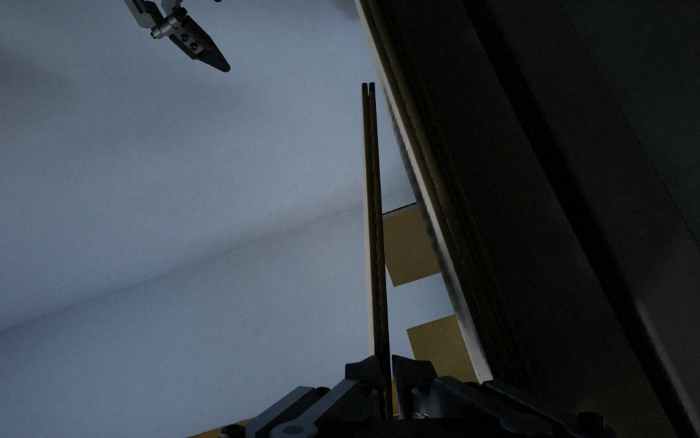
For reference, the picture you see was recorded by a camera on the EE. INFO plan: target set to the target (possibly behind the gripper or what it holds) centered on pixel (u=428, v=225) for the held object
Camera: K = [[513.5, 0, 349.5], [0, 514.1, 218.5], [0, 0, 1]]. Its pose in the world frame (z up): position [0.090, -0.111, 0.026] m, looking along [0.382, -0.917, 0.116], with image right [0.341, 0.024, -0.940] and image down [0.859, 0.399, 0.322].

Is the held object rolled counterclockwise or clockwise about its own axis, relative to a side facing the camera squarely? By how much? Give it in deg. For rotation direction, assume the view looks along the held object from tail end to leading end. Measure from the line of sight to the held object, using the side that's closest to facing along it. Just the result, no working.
counterclockwise, 8°

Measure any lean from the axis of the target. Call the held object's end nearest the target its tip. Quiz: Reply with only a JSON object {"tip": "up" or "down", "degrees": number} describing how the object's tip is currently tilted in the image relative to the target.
{"tip": "down", "degrees": 16}

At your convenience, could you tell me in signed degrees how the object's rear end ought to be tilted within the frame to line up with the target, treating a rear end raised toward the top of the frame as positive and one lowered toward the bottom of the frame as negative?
-16°

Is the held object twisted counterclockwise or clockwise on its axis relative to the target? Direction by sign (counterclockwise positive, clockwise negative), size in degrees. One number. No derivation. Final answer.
2

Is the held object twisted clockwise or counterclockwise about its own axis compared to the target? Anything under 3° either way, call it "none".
none

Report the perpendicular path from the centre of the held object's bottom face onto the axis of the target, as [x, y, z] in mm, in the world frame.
[-32.0, -5.5, 0.0]

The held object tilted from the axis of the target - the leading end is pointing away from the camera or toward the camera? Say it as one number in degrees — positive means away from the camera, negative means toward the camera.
8

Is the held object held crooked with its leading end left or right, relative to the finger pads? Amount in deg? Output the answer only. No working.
right, 90°

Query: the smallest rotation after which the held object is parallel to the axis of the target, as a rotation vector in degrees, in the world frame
[-1, 17, 0]

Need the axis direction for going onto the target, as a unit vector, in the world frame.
[0.00, 0.00, -1.00]

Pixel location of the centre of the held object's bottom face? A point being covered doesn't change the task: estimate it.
[379, 293]

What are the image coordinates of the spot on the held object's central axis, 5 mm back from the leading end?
[371, 293]

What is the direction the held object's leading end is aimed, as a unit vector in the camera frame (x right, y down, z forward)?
[1.00, -0.04, -0.01]

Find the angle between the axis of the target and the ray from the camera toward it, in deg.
89°

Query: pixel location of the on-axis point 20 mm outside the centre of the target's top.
[397, 235]

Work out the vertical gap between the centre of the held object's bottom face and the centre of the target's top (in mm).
43.0 mm

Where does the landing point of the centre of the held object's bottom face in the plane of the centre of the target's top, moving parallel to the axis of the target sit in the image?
[444, 272]

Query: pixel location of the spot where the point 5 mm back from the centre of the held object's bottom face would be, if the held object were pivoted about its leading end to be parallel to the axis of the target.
[372, 295]

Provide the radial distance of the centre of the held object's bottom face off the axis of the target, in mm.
32.5 mm
